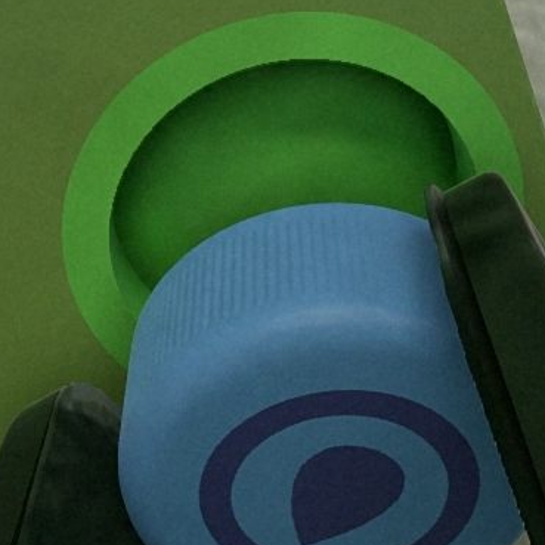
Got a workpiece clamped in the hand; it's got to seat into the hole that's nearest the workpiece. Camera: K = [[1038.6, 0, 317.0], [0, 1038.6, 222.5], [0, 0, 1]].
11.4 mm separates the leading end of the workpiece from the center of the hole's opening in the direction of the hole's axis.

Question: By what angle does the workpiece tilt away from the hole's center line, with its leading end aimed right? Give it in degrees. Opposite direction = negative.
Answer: +7

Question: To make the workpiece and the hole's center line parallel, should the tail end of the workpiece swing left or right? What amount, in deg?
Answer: 7° right

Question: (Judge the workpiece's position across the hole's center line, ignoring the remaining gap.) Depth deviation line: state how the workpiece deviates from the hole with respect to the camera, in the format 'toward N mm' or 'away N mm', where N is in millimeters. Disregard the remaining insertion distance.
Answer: away 6 mm

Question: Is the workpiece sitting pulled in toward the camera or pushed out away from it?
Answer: Pushed out away from the camera, 6 mm.

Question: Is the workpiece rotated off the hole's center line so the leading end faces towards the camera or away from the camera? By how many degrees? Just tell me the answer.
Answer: 3° towards

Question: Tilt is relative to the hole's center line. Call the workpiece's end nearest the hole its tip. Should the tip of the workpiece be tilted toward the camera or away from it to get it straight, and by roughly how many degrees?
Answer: Away from the camera, 3°

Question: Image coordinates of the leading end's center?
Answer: (328, 369)

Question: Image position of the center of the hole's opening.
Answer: (300, 237)

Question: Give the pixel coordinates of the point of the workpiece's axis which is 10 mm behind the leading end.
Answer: (336, 455)

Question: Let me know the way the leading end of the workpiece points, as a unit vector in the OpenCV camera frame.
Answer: [-0.05, -0.54, 0.84]

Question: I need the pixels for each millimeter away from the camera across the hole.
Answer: 9.5

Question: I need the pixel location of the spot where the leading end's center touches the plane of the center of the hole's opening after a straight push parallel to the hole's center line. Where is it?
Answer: (308, 296)
